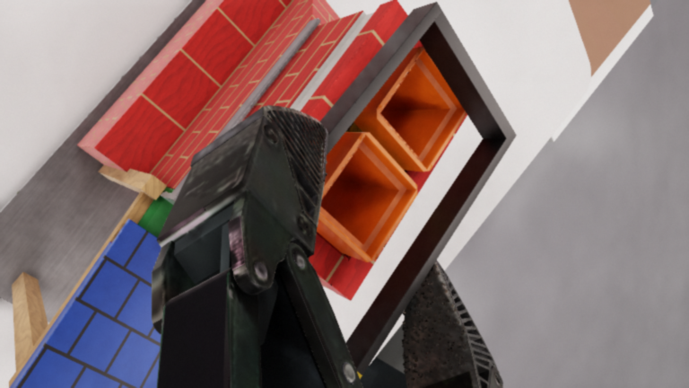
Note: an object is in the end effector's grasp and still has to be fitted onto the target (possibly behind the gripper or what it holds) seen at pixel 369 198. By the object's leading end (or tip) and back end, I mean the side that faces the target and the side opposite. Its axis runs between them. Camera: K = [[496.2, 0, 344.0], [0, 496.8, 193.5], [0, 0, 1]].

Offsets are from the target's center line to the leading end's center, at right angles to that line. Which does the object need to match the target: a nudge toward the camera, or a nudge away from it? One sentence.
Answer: It needs a nudge away from the camera.

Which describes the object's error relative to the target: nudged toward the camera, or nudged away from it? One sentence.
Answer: It's nudged toward the camera.

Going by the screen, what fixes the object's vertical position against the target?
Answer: Bring it higher

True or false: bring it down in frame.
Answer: False

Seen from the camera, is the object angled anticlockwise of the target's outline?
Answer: No
